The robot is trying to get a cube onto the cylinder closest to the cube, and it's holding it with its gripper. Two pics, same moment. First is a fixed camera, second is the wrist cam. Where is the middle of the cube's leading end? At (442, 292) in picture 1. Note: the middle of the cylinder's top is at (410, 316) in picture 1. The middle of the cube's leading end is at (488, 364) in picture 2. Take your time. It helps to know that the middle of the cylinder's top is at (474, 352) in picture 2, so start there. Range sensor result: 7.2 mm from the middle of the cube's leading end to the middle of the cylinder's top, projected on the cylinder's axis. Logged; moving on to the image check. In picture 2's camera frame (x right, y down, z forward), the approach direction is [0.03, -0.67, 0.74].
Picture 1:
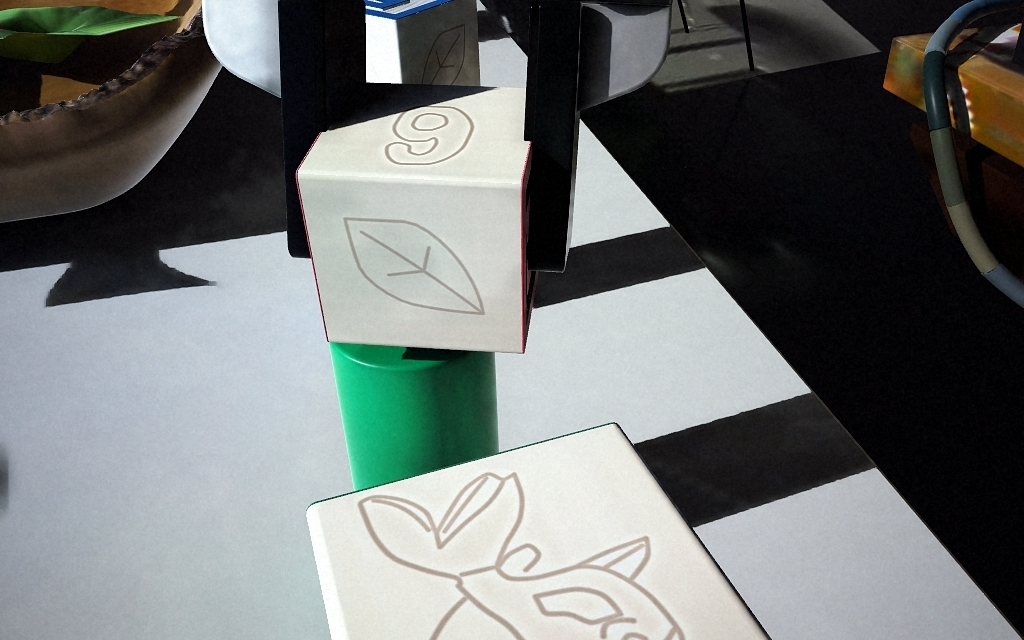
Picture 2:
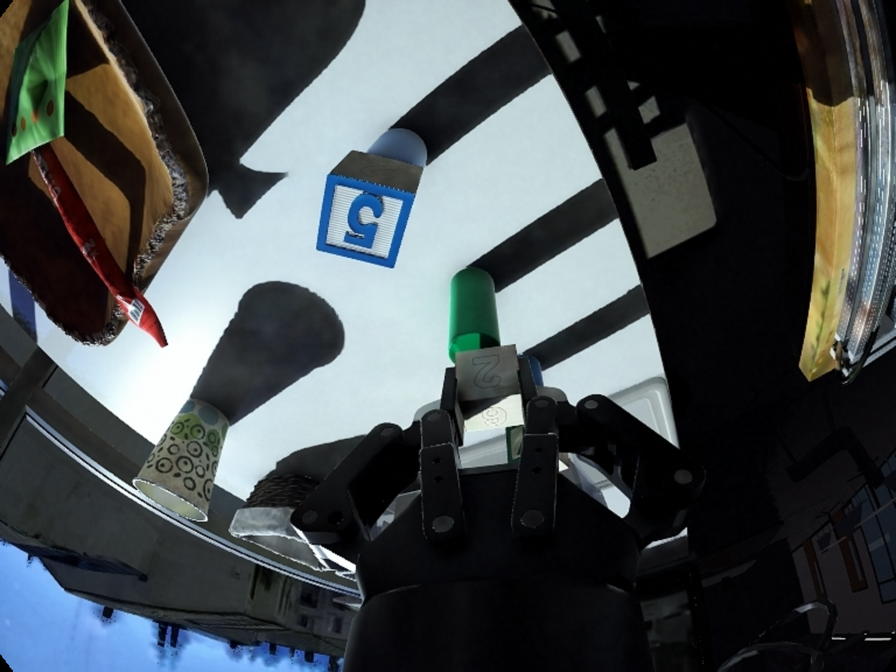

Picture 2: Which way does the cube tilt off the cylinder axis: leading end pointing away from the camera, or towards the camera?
towards

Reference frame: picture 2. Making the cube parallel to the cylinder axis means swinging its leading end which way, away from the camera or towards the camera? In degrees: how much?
away, 5 deg

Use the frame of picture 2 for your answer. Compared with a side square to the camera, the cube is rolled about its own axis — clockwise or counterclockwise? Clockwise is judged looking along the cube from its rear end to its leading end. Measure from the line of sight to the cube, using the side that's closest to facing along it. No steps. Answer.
counterclockwise

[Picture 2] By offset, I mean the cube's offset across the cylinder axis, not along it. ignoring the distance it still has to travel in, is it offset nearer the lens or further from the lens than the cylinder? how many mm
further from the lens, 2.3 mm

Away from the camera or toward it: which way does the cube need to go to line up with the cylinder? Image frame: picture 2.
toward

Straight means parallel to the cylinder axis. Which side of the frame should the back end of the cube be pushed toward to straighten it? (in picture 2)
Left

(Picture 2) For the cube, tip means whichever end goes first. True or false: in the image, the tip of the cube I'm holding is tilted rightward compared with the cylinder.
False

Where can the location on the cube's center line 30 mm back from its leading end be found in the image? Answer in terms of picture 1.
(429, 126)

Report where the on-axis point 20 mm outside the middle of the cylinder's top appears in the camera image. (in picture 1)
(400, 212)

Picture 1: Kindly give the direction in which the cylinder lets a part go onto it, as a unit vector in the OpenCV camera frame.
[0.02, 0.83, 0.55]

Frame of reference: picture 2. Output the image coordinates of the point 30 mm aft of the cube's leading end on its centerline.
(492, 414)

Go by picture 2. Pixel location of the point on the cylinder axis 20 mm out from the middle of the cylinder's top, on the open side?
(475, 381)

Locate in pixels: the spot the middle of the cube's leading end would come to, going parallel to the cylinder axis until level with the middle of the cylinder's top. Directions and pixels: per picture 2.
(487, 355)

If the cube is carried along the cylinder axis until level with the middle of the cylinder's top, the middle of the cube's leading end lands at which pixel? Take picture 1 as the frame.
(445, 328)

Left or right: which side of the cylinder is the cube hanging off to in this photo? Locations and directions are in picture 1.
right

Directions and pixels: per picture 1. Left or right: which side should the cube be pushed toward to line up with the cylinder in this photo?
left

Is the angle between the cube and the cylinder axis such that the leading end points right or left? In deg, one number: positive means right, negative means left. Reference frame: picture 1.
0
